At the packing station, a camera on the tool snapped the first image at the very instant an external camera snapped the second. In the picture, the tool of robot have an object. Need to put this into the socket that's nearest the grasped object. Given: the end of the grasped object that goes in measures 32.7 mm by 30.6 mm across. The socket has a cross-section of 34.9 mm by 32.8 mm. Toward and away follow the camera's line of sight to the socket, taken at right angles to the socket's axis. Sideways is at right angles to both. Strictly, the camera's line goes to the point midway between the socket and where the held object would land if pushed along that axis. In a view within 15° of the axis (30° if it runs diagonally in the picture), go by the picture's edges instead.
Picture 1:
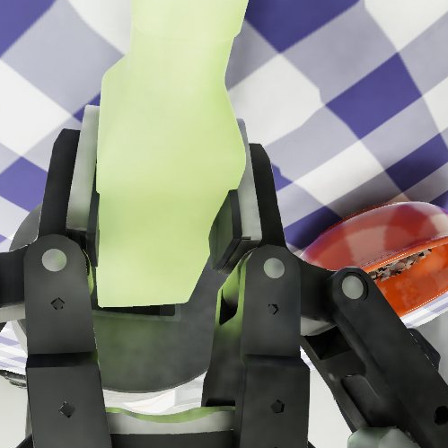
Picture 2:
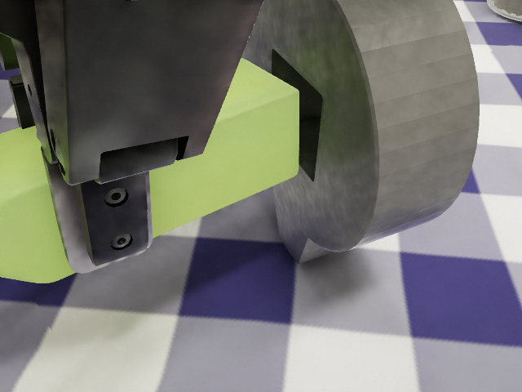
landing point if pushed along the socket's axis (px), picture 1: (135, 277)

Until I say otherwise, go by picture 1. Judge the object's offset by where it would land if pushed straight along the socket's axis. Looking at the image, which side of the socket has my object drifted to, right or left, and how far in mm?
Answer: Right, 2.1 mm

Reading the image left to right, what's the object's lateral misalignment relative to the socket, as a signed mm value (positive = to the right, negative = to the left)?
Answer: +2.1 mm
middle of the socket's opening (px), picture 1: (130, 275)
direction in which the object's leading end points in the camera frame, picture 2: [0.84, -0.38, 0.39]
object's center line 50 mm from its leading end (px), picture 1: (152, 197)

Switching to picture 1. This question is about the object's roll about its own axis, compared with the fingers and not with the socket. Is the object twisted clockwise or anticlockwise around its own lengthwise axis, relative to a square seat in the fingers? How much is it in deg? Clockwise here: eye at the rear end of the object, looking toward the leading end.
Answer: anticlockwise, 5.6°
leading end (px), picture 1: (139, 272)

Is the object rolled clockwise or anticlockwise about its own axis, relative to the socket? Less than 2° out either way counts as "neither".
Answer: anticlockwise

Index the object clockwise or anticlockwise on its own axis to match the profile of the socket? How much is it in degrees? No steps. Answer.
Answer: clockwise, 5.0°
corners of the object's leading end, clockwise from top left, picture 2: (246, 55), (302, 88), (302, 172), (253, 132)
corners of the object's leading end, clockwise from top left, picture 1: (97, 239), (174, 238), (185, 304), (99, 308)
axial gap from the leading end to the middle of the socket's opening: 5.7 mm
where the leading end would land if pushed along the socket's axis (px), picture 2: (290, 109)
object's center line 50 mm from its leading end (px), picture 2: (129, 168)

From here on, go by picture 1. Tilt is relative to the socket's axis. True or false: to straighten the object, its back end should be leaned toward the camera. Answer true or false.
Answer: false

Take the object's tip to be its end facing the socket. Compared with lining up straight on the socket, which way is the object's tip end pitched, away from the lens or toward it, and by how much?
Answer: Away from the lens, 3.7°
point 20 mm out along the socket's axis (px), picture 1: (142, 253)
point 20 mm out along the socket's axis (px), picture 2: (236, 129)
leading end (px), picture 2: (274, 113)
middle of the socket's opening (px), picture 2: (293, 114)

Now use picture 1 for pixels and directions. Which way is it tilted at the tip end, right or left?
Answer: right

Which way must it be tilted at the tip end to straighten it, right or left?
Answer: left

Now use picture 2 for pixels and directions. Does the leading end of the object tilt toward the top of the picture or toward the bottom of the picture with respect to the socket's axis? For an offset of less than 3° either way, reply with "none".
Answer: up

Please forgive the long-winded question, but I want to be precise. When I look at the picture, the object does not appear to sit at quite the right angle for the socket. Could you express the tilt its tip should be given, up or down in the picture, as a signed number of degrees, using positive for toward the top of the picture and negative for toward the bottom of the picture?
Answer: -5.7°
